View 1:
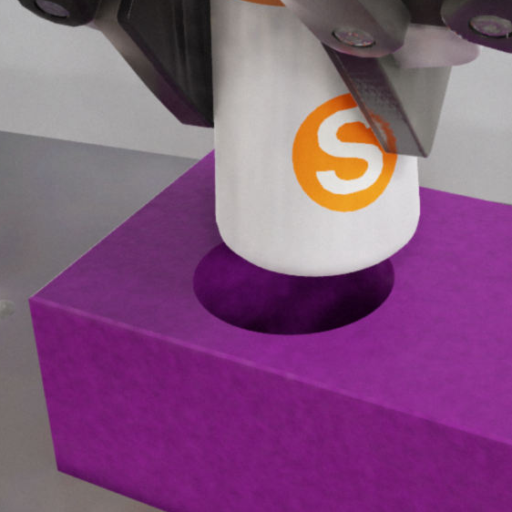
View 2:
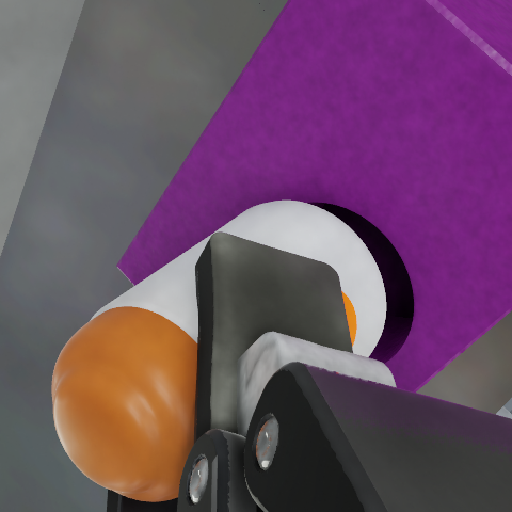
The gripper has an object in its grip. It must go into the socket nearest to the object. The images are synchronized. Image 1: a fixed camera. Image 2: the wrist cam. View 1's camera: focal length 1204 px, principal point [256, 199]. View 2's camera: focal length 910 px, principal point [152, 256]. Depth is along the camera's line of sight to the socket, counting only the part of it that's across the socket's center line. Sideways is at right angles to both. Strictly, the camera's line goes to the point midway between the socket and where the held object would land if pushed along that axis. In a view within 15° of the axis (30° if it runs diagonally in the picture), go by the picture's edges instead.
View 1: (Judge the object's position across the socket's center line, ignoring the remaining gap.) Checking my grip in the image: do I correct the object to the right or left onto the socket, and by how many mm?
Left, 5 mm
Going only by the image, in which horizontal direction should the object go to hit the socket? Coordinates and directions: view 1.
Leftward
